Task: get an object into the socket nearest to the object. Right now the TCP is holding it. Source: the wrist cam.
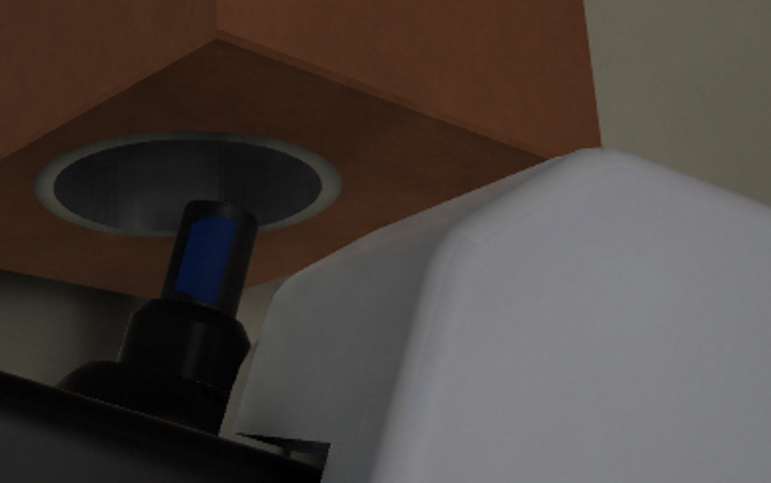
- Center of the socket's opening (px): (187, 191)
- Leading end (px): (222, 213)
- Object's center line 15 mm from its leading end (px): (194, 319)
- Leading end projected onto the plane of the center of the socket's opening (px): (222, 192)

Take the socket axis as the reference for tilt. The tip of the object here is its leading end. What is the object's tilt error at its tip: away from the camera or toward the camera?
The tip is off by 2° toward the camera.

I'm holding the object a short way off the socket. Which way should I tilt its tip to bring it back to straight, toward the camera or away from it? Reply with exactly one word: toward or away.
away
